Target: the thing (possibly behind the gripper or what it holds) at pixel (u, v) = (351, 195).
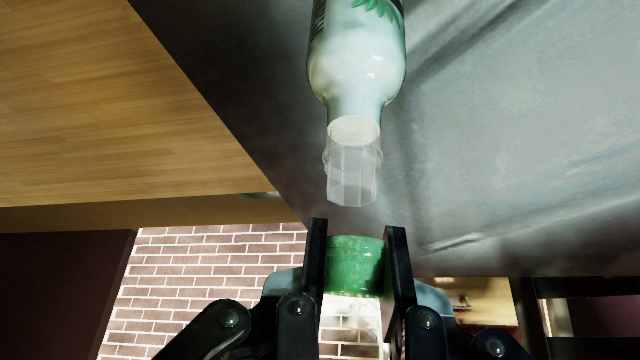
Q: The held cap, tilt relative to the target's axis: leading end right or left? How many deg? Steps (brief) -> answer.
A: Leading end at (353, 241)
10 mm back along its center line: (352, 268)
If it were straight, that would be at (353, 267)
The difference has a component of 0.7 px left
At about 2.71 px/mm, that's 0.7 / 2.71 = 0.3 mm
Its rear end leans asin(0.3 / 10) = 2° that way, so its leading end points right
Final answer: Right, 2°
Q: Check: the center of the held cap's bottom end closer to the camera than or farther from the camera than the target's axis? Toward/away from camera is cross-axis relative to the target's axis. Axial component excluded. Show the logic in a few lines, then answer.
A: Leading end at (353, 241), target at (351, 195)
Gap along the axis ≈ 18.3 mm
Pushed straight on, it lands at (355, 198)
Its miss has a component of 2.6 px farther from the camera
Scale that way ≈ 1.13 px/mm
Offset = 2.6 / 1.13 = 2.3 mm
Final answer: Farther
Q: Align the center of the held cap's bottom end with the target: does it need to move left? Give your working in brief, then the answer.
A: Leading end at (353, 241), target at (351, 195)
Gap along the axis ≈ 18.3 mm
Pushed straight on, it lands at (355, 198)
Its miss has a component of 4.2 px right
Scale that way ≈ 2.5 px/mm
Offset = 4.2 / 2.5 = 1.7 mm
Final answer: Yes
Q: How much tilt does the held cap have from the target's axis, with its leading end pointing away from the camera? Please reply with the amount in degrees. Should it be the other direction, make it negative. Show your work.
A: If it were straight, the held cap would be seen about 69° from end-on
It's seen about 79° from end-on
Its rear end leans 79 - 69 = 10° farther from the camera, so its leading end points closer to the camera
Final answer: -10
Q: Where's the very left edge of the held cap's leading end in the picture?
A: (321, 239)
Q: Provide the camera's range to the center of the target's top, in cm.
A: 16.0 cm
